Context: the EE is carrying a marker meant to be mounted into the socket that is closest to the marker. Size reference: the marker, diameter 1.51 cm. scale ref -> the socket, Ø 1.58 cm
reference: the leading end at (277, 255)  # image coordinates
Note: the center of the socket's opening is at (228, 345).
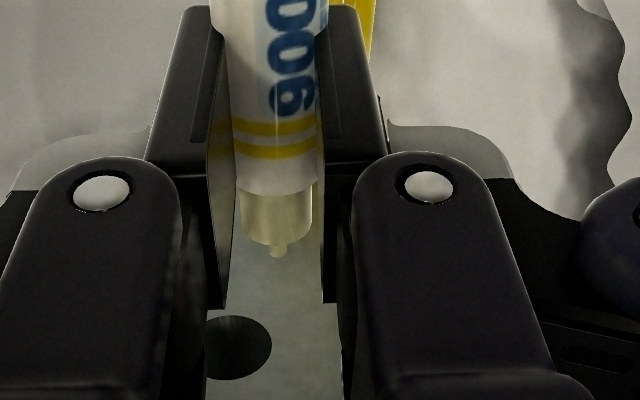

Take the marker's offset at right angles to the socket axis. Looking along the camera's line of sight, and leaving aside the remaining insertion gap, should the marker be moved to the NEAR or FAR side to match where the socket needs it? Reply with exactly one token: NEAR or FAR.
NEAR
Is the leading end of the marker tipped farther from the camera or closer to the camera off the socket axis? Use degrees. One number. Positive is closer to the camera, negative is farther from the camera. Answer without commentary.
-5
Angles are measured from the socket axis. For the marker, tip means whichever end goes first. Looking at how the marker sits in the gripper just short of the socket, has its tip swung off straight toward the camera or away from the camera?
Its tip has swung 5° away from the camera.
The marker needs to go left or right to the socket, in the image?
Left
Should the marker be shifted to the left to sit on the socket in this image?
Yes
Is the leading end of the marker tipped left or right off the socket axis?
Right
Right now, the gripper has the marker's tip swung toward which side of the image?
Right
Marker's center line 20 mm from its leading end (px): (274, 161)
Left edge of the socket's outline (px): (185, 348)
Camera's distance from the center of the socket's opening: 12.2 cm
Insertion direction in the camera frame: [-0.04, 0.82, 0.57]
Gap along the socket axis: 18.7 mm
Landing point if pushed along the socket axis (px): (277, 331)
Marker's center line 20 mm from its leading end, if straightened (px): (277, 154)
